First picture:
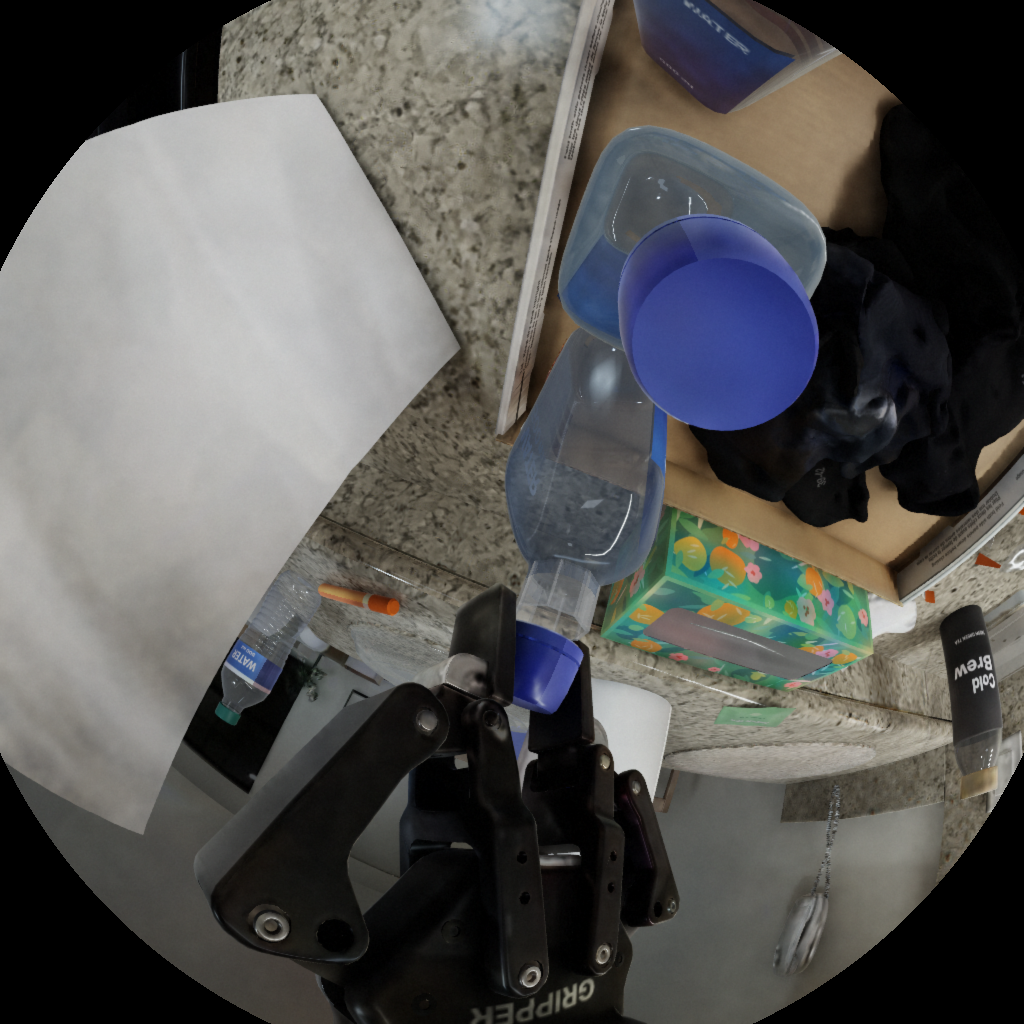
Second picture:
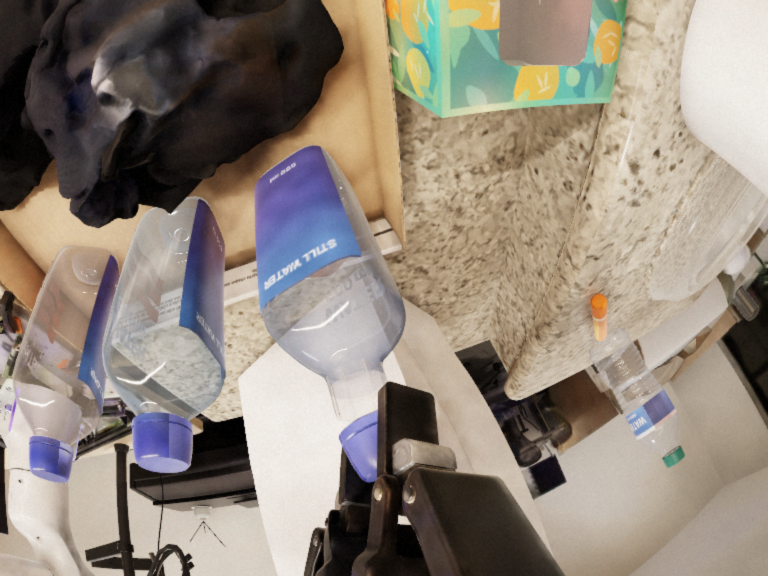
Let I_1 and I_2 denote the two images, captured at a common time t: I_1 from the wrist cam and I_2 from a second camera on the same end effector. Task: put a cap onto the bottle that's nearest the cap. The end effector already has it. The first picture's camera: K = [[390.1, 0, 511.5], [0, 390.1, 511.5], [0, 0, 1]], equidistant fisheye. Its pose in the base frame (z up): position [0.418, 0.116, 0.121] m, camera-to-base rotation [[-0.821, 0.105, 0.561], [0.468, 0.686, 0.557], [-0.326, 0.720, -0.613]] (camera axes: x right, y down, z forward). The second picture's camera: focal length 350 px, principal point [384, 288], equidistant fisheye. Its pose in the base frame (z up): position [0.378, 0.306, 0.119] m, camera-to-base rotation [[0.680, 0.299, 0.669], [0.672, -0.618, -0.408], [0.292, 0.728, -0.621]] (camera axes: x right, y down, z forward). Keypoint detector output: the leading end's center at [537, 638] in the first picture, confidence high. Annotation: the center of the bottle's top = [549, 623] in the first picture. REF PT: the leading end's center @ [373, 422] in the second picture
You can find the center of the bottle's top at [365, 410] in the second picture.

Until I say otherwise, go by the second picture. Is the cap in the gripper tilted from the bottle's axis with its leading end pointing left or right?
Left

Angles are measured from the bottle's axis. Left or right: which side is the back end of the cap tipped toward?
Right

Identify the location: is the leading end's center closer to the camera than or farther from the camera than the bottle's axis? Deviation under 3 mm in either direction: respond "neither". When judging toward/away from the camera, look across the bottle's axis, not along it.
neither

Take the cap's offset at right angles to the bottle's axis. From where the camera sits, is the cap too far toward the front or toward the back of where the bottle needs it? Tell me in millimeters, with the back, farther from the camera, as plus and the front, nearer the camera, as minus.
+2.0 mm

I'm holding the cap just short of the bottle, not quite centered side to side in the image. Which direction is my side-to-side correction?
Leftward.

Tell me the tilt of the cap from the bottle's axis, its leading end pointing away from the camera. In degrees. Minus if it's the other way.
-1.1
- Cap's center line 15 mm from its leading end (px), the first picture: [520, 681]
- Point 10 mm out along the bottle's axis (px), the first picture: [540, 650]
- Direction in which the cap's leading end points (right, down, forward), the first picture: [0.37, -0.78, 0.52]
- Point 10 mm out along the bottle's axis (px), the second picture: [372, 432]
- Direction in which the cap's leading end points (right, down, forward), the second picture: [-0.40, -0.70, 0.58]
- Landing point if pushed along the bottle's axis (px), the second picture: [370, 410]
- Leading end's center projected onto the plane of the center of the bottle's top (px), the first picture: [542, 623]

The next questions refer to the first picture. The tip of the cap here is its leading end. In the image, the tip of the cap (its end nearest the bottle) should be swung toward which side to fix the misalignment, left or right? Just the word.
left

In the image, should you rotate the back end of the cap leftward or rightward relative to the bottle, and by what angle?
Rightward, 2.1°

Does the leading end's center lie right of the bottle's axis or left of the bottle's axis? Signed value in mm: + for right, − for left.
-2.3

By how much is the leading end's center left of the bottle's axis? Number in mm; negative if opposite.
2.3
